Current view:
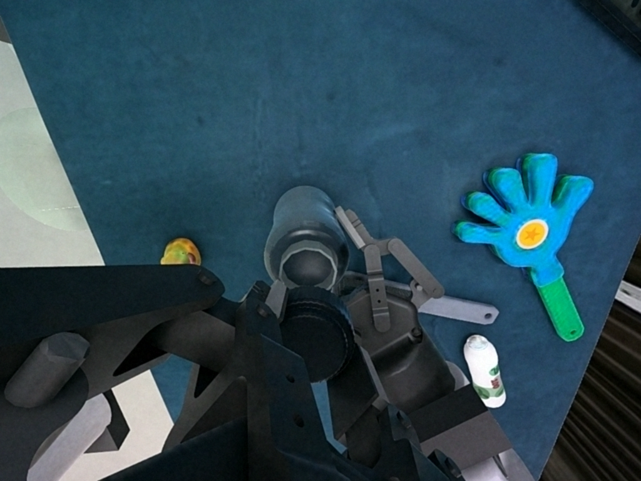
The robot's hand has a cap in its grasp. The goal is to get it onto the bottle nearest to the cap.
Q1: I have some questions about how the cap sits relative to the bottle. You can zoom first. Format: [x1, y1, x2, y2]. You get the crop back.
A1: [250, 230, 410, 390]
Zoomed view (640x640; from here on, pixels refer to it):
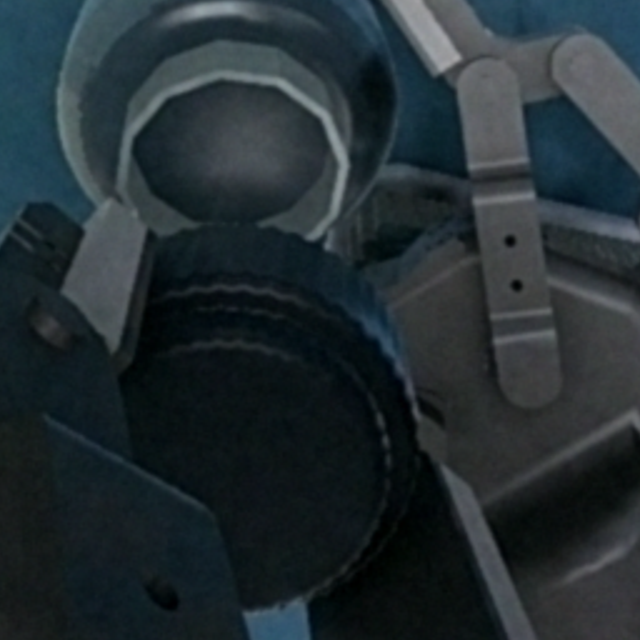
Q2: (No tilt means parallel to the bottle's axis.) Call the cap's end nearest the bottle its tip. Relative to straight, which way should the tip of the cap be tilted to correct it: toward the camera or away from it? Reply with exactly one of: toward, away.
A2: toward
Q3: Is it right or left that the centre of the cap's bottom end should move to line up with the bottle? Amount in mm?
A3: 0.2 mm right
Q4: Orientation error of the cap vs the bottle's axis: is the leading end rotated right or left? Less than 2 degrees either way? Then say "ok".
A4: right
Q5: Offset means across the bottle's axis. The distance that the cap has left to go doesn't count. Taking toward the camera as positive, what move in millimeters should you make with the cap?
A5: 5.4 mm
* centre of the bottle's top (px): (231, 176)
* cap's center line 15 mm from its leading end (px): (227, 452)
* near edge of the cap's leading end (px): (234, 218)
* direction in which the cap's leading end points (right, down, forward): [0.03, -0.22, 0.98]
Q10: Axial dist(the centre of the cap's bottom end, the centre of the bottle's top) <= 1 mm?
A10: no
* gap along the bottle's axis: 40.9 mm
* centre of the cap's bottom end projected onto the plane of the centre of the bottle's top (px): (231, 206)
